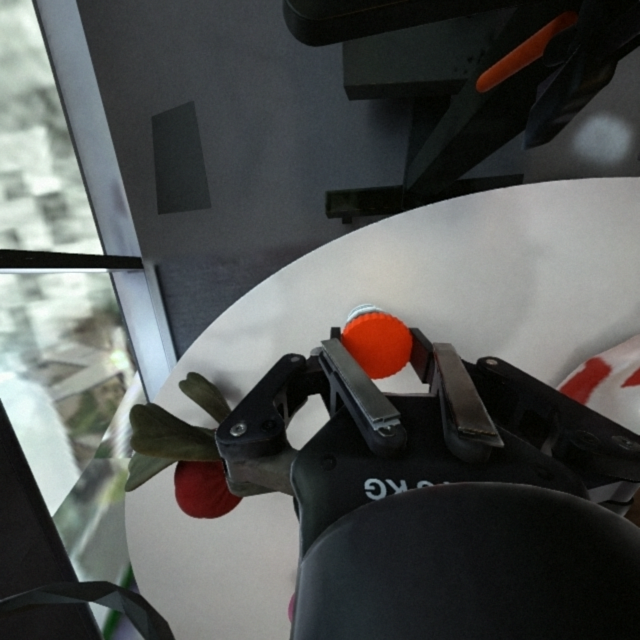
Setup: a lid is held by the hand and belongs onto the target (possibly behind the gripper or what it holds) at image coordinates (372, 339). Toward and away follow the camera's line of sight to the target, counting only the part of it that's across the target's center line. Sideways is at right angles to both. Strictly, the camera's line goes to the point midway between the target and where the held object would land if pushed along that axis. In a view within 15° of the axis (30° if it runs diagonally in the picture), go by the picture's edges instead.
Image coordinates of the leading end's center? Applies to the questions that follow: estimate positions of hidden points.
(374, 345)
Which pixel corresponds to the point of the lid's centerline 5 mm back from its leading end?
(375, 348)
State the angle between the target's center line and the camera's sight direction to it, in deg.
18 degrees
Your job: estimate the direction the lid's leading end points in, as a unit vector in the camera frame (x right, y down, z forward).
[0.05, -0.42, 0.90]
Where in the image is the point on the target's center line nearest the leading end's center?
(373, 342)
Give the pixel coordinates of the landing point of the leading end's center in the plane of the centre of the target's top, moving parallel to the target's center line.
(373, 342)
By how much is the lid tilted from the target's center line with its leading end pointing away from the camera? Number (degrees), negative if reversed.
-13
